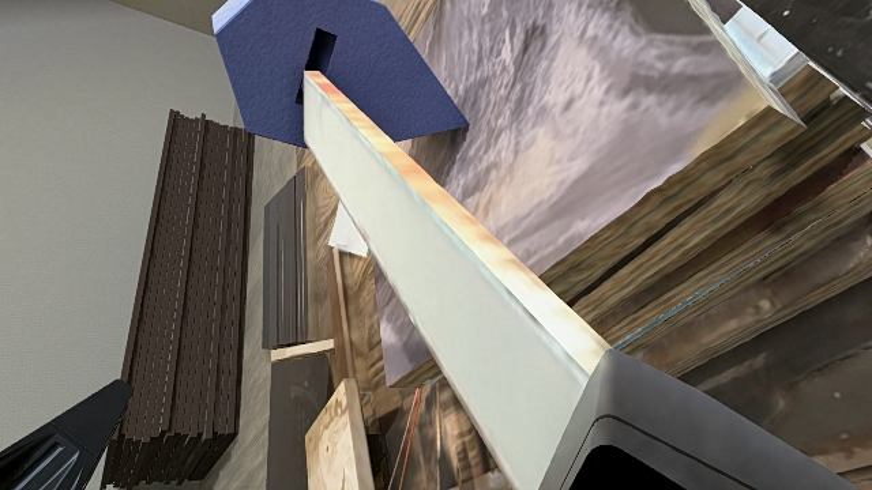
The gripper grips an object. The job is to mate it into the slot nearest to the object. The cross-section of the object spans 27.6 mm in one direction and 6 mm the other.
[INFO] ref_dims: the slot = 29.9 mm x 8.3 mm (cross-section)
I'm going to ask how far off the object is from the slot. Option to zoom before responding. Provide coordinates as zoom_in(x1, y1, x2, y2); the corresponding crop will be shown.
zoom_in(220, 0, 490, 270)
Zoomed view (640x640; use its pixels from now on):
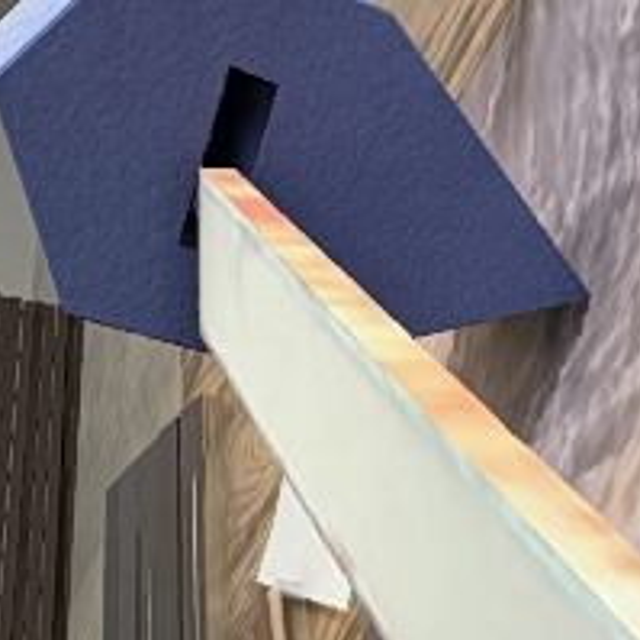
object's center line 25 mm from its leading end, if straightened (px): (245, 298)
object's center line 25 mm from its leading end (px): (248, 294)
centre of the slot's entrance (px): (227, 166)
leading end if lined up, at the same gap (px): (229, 168)
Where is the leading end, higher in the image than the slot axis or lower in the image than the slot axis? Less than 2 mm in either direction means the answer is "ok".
lower
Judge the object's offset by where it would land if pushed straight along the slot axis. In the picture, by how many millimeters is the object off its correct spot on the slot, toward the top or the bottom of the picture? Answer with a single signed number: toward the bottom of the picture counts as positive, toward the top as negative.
+14 mm
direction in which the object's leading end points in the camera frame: [-0.40, -0.48, 0.78]
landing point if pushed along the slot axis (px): (214, 250)
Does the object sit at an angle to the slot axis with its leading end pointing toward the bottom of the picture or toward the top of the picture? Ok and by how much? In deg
1° down
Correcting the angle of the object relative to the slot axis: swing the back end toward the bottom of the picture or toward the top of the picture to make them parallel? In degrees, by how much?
1° down
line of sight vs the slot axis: 15°
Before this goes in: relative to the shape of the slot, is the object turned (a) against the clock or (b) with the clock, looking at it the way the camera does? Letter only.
a
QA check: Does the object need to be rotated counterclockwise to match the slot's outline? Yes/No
No
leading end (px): (216, 253)
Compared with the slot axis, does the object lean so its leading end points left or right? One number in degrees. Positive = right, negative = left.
-1
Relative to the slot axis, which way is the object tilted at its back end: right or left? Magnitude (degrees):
1° right
